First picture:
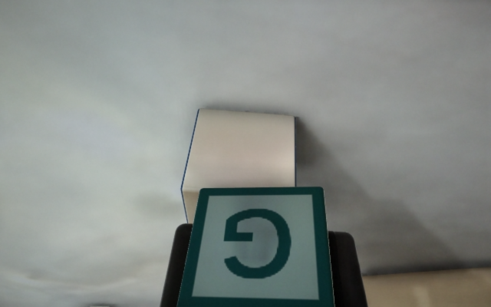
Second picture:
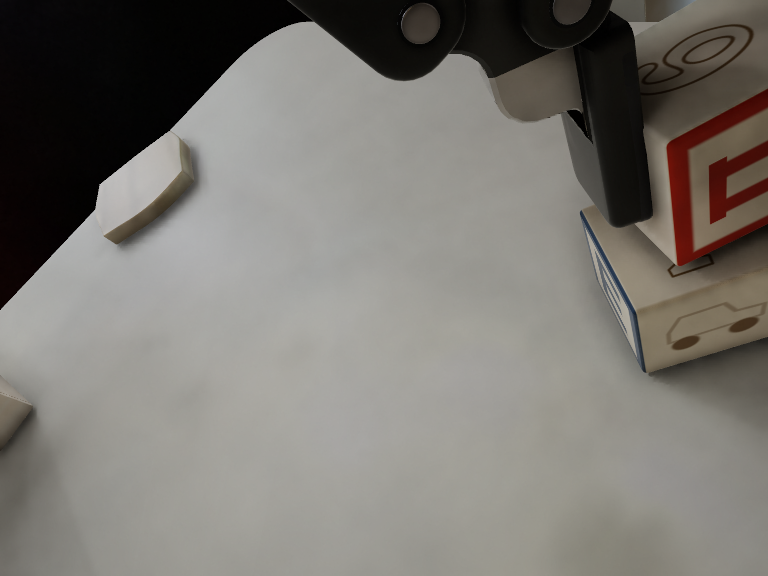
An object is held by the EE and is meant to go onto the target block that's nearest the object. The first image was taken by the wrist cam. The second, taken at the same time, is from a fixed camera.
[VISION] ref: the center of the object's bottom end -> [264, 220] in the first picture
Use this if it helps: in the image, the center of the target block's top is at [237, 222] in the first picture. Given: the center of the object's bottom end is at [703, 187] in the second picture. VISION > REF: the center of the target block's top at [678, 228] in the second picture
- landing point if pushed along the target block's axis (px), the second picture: [703, 193]
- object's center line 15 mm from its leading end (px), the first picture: [262, 273]
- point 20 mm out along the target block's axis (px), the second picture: [676, 158]
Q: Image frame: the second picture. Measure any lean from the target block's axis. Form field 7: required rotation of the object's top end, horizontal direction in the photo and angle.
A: Right, 2°
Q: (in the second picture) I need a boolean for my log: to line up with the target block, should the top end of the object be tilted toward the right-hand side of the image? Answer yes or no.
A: yes
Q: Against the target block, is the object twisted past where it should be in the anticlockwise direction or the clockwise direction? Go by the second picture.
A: anticlockwise
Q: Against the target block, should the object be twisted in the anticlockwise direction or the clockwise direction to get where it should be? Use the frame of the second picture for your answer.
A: clockwise
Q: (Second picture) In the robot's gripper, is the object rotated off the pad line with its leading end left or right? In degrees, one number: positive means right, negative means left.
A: 2
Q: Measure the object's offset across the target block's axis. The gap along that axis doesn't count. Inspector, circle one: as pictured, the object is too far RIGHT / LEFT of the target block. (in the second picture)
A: Right
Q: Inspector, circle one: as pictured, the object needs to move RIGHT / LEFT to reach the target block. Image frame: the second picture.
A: Left
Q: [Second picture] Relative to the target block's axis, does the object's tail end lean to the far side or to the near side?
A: far side
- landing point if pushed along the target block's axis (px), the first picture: [265, 214]
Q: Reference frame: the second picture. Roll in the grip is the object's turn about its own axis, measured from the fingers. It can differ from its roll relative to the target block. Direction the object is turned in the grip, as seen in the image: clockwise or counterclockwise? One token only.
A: counterclockwise
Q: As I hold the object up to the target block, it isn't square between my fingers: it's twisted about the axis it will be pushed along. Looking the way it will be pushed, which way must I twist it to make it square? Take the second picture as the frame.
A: Clockwise
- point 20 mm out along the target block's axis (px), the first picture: [230, 293]
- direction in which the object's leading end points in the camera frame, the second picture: [0.45, 0.58, 0.67]
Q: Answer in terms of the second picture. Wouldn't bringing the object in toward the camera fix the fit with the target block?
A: Yes
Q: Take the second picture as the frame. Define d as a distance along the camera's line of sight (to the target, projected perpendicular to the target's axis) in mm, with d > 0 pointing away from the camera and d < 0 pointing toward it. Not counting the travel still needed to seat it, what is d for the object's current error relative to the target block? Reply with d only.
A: 8.6
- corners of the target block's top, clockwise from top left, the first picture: [178, 189], [297, 199], [284, 248], [189, 240]
